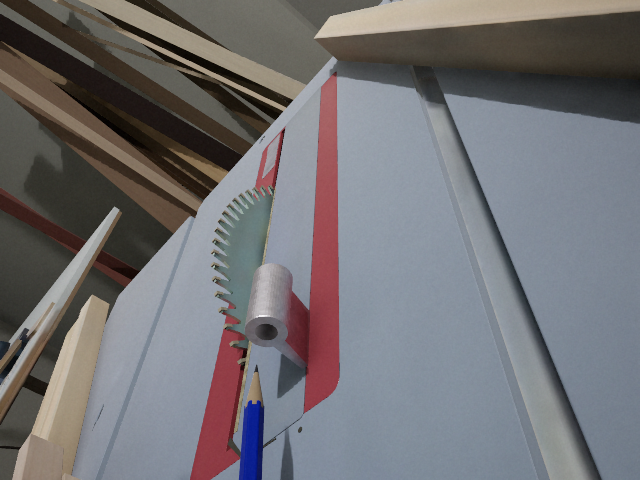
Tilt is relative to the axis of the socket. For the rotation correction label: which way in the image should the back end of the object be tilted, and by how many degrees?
Left, 3.4°
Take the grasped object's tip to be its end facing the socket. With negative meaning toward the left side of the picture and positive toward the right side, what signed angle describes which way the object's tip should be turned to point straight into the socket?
+3.4°
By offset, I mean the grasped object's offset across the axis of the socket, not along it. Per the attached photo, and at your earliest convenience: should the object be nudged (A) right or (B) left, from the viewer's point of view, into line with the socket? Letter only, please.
A
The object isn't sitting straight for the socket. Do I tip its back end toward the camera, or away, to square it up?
Away
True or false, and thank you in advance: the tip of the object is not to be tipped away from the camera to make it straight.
True
